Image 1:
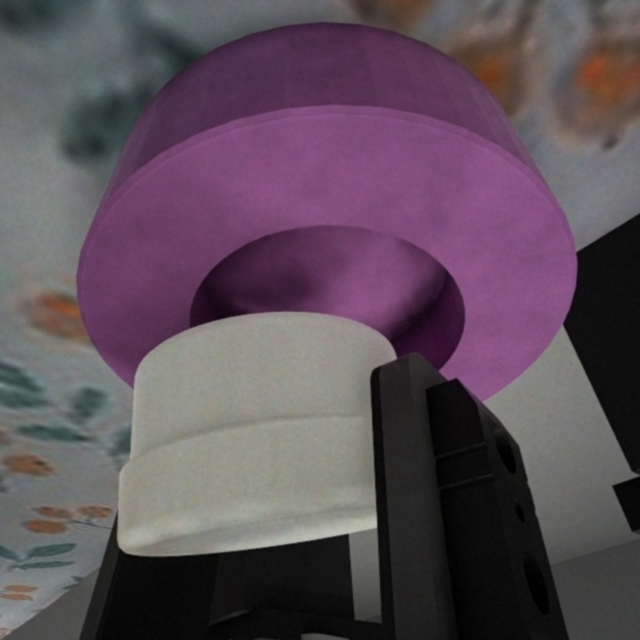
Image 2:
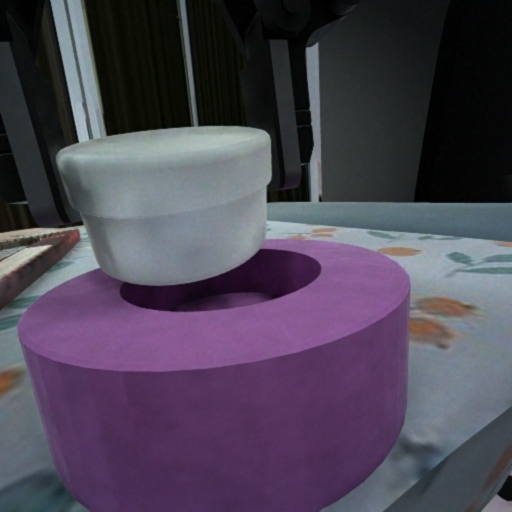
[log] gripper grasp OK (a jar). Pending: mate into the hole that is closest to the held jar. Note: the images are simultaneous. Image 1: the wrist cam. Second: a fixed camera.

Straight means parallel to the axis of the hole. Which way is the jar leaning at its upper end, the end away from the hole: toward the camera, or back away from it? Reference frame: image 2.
Toward the camera

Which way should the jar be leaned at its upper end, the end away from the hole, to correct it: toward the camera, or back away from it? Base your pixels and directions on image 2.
Back away from it

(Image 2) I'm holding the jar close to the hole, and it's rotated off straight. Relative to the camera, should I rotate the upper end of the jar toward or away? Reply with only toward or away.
away

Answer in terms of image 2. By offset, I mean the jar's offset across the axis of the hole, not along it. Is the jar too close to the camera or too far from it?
Too far

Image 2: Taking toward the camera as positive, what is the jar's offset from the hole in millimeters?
-6.8 mm

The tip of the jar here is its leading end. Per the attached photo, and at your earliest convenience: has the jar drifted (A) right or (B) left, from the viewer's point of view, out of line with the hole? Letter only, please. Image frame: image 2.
B
